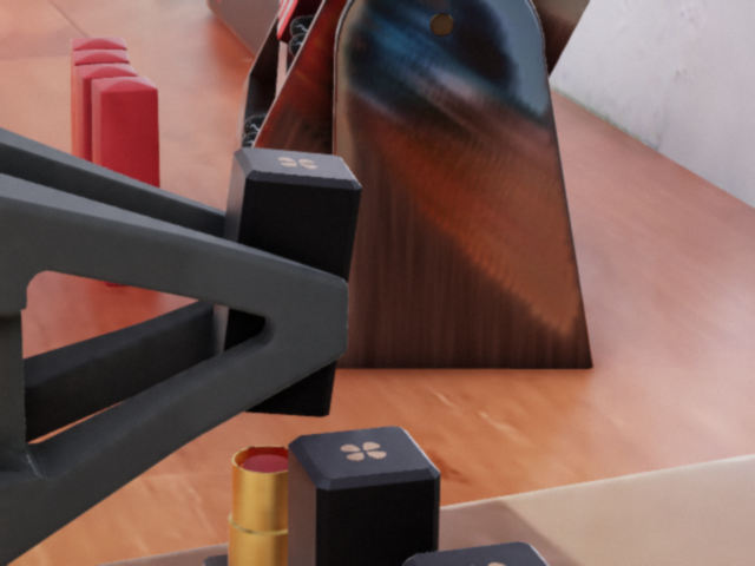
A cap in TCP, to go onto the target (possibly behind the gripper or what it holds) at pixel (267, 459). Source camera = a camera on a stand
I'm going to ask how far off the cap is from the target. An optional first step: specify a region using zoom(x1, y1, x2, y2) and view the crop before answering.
zoom(90, 110, 540, 560)
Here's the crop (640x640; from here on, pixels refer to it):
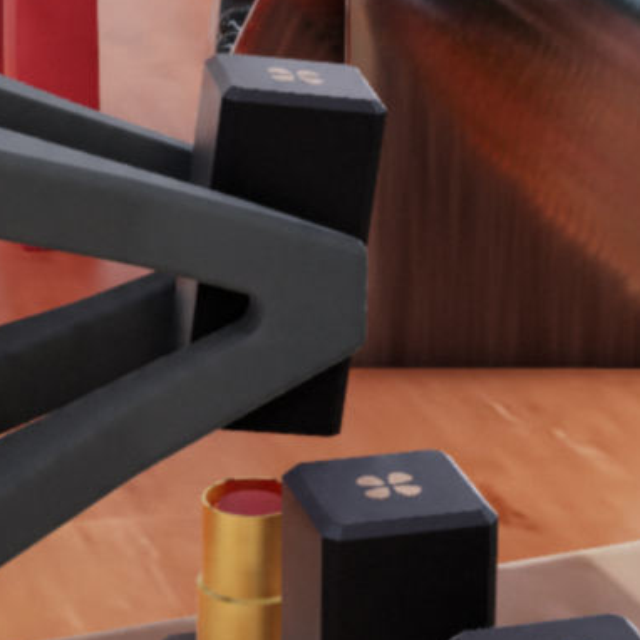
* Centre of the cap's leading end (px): x=251, y=404
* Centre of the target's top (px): x=252, y=496
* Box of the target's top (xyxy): [201, 476, 302, 517]
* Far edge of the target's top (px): x=252, y=476
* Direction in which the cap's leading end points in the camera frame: [-0.14, 0.95, 0.28]
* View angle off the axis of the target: 66°
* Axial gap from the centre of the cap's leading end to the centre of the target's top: 12 mm
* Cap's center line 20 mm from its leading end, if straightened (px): x=251, y=257
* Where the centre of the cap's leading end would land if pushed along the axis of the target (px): x=250, y=489

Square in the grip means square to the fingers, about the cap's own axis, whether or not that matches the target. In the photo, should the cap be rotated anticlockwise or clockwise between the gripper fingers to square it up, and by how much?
It should be rotated 7° anticlockwise between the fingers.

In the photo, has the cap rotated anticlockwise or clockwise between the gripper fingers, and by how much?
It has rotated 7° clockwise between the fingers.

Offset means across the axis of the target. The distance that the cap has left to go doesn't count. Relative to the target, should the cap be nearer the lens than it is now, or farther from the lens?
Nearer

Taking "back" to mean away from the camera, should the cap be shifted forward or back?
forward

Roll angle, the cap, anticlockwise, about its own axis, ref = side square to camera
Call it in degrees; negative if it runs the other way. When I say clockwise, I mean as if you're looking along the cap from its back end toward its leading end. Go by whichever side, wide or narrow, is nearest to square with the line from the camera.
11

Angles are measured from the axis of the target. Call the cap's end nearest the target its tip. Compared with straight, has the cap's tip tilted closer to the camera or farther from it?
Closer to the camera.

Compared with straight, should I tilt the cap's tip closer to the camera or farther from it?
Farther from the camera.

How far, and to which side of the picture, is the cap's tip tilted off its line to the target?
7° to the left

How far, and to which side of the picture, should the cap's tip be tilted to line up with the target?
7° to the right
